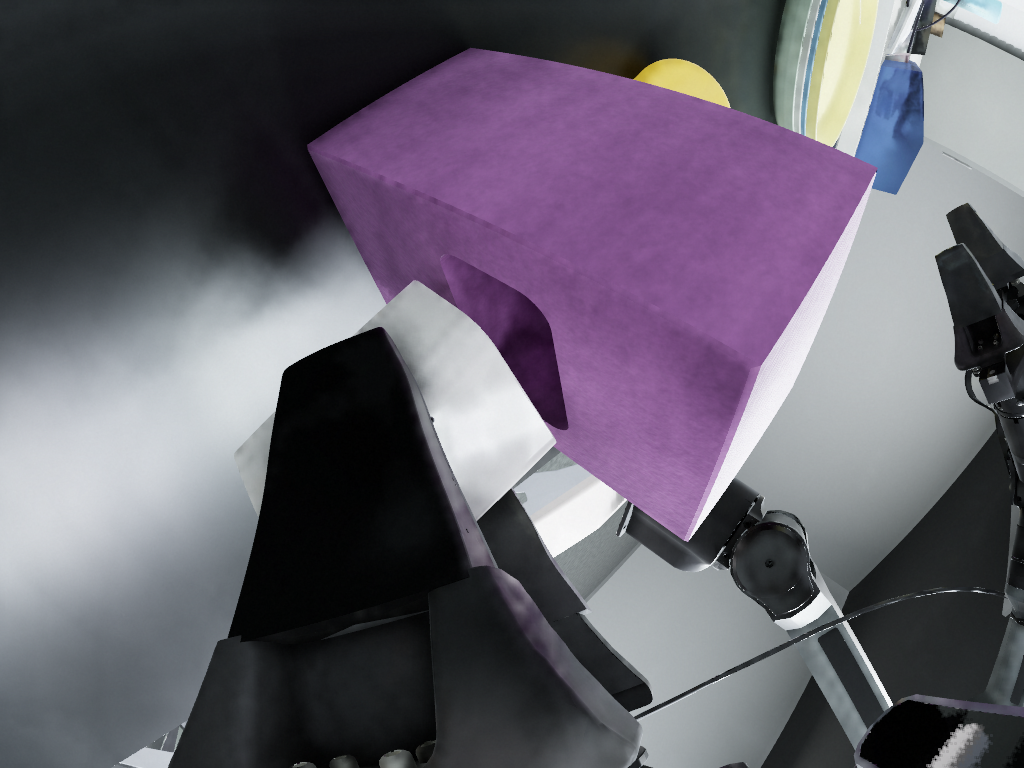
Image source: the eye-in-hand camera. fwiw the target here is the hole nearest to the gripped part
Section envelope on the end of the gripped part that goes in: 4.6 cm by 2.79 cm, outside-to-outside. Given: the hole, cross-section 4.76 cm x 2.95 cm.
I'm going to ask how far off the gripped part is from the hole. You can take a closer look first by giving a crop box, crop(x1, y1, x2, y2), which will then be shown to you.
crop(370, 170, 720, 520)
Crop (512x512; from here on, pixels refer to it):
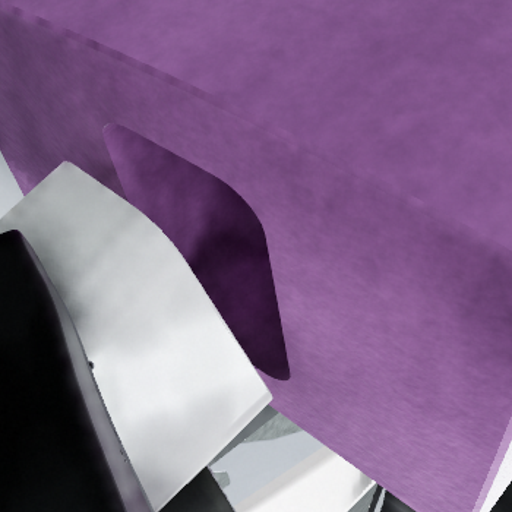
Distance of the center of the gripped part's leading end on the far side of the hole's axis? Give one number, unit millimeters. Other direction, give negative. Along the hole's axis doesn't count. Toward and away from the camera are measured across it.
0.5
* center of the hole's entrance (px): (202, 264)
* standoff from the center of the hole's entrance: 5.3 mm
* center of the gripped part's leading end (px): (174, 287)
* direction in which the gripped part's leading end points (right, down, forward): [0.71, -0.69, 0.16]
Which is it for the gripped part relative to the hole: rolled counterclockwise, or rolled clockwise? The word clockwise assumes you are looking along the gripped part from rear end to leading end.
counterclockwise
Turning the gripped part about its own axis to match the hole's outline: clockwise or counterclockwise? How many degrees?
9° clockwise
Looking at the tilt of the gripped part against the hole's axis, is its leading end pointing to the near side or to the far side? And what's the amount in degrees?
9° to the near side
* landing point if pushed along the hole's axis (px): (199, 262)
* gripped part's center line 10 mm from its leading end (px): (124, 335)
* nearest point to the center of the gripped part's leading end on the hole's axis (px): (178, 289)
